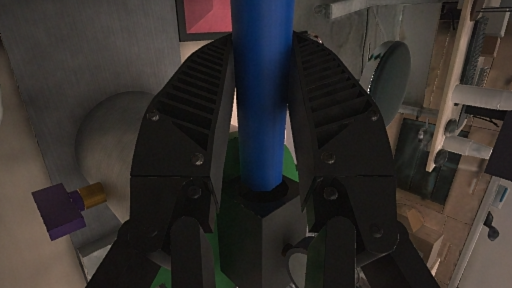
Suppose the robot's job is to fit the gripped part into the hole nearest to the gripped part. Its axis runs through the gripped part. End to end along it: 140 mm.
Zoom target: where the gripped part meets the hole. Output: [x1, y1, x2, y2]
[160, 60, 360, 260]
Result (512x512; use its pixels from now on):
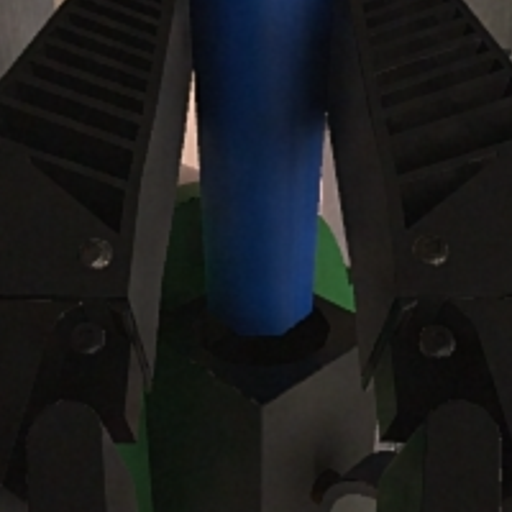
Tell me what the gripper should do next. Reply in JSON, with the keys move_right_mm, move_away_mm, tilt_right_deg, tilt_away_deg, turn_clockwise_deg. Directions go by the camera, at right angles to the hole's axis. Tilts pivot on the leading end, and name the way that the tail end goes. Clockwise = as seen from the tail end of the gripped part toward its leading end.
{"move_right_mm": 0.5, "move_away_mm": -2.6, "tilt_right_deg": 0, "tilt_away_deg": 15, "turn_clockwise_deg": 0}
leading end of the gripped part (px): (259, 299)
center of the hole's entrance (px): (261, 326)
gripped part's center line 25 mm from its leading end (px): (260, 210)
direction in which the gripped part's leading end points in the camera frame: [0.01, 0.77, 0.63]
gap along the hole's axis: 5.0 mm
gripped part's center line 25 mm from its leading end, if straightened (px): (260, 193)
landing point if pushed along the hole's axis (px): (259, 319)
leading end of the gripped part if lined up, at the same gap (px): (261, 306)
